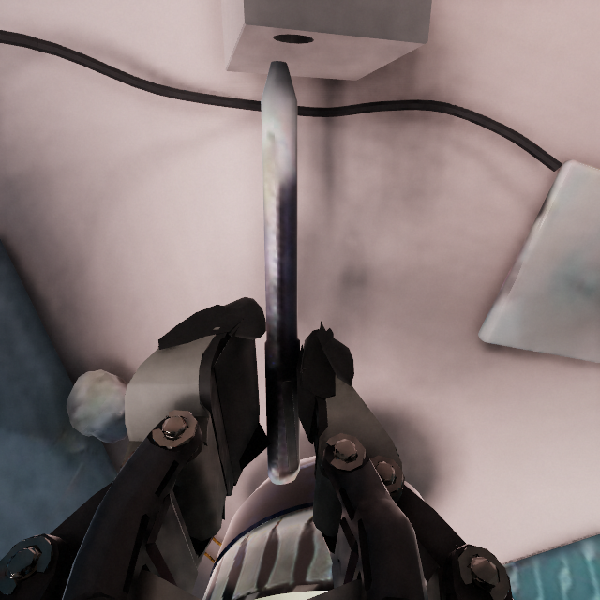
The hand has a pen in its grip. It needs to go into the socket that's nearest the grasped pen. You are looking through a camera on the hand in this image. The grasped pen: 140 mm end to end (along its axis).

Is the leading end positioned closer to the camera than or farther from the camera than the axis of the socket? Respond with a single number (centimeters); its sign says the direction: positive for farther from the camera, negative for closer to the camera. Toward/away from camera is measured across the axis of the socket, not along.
0.01
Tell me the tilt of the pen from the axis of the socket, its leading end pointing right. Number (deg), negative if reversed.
0
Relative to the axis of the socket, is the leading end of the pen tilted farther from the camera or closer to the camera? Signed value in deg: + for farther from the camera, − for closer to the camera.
6
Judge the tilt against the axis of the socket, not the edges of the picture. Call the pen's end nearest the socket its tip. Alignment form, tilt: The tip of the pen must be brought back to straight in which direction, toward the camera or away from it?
The tip must be brought back 6° toward the camera.
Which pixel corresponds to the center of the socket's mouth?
(293, 39)
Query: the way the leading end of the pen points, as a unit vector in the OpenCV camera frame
[0.00, -0.97, -0.23]
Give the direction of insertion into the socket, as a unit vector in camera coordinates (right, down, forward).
[0.00, -0.94, -0.34]
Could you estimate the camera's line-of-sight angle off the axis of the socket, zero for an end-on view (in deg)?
74°
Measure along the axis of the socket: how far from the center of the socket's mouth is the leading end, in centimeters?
0.58 cm
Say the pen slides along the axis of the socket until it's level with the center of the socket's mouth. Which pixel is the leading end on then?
(278, 39)
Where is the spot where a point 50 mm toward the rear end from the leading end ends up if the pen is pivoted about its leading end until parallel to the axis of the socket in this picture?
(282, 236)
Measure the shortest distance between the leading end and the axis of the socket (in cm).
0.43 cm
